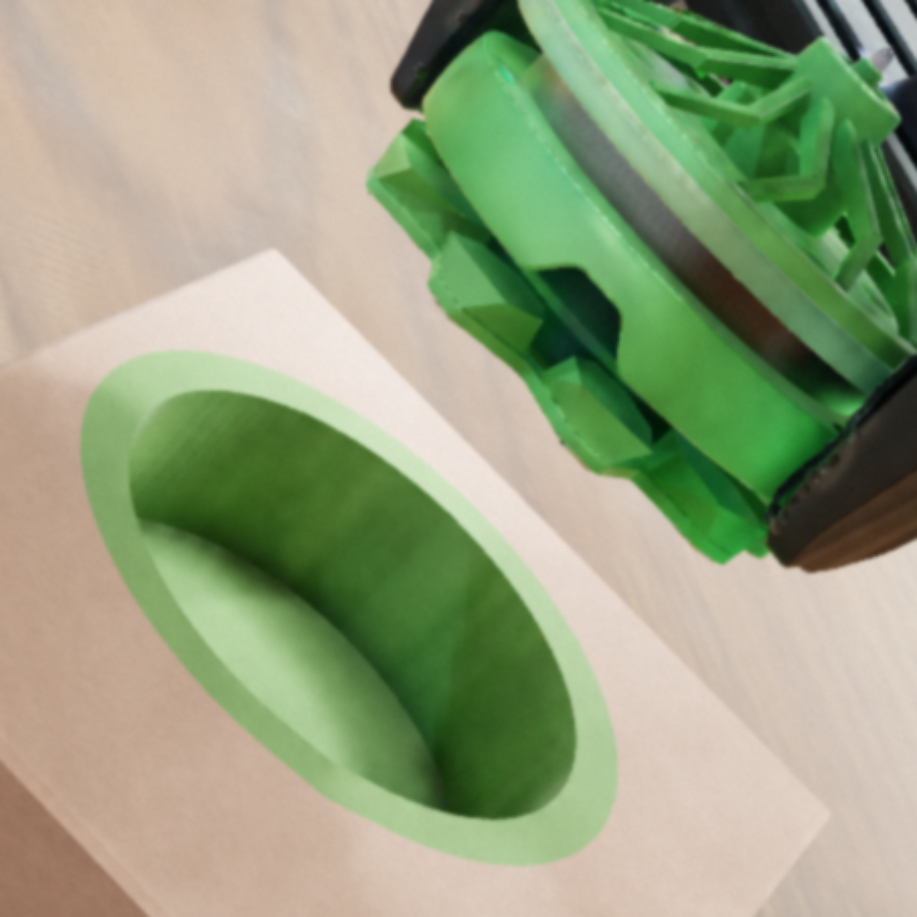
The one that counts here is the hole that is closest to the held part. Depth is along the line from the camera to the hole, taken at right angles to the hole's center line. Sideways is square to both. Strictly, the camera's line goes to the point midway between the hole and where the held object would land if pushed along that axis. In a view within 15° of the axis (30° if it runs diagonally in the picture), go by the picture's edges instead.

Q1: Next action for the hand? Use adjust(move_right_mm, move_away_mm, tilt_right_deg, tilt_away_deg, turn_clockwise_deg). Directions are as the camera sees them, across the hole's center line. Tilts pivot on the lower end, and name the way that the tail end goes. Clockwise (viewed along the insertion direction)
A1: adjust(1.1, 3.8, -4, -11, 0)
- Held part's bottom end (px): (563, 360)
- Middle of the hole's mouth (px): (359, 597)
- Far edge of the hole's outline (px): (443, 507)
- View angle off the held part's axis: 79°
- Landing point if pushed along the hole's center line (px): (336, 604)
